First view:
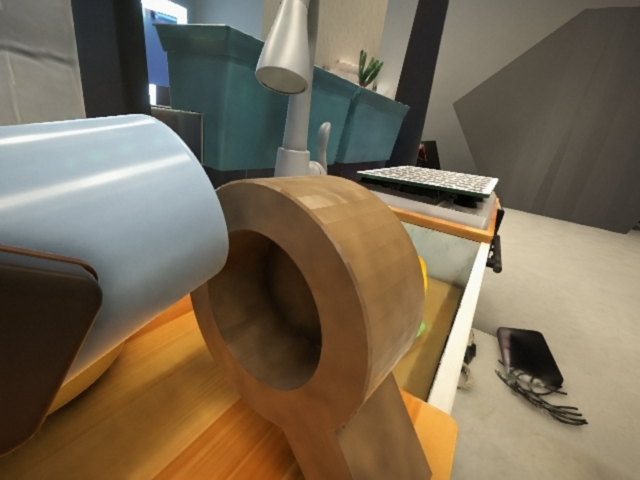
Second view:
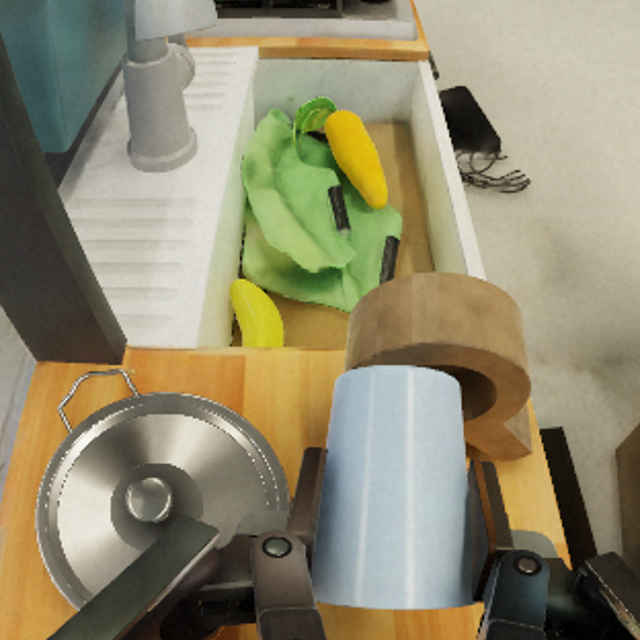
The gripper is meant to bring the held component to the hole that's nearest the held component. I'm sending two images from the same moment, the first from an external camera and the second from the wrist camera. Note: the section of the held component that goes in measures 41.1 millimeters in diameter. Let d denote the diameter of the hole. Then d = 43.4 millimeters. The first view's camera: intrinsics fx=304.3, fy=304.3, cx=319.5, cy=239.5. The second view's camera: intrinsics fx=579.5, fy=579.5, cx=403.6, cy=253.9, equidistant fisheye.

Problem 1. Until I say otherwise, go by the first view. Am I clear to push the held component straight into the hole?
Not yet. Tilt the held component's back end 13.7 degrees up in the image and 6.6 degrees closer to the camera, pivoting on its leading end. Move the held component 31 mm down in the image. Then guide it straight in.
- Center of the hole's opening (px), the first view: [255, 311]
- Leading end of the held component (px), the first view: [177, 200]
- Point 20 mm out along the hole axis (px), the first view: [182, 347]
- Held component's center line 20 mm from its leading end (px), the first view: [79, 238]
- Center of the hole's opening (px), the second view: [436, 397]
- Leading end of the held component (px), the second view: [397, 383]
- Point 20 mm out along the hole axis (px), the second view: [437, 448]
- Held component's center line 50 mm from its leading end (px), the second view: [392, 547]
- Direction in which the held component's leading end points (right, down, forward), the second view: [0.02, -0.87, 0.49]
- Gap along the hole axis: 11 mm
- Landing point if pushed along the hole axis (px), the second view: [398, 352]
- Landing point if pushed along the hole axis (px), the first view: [219, 196]
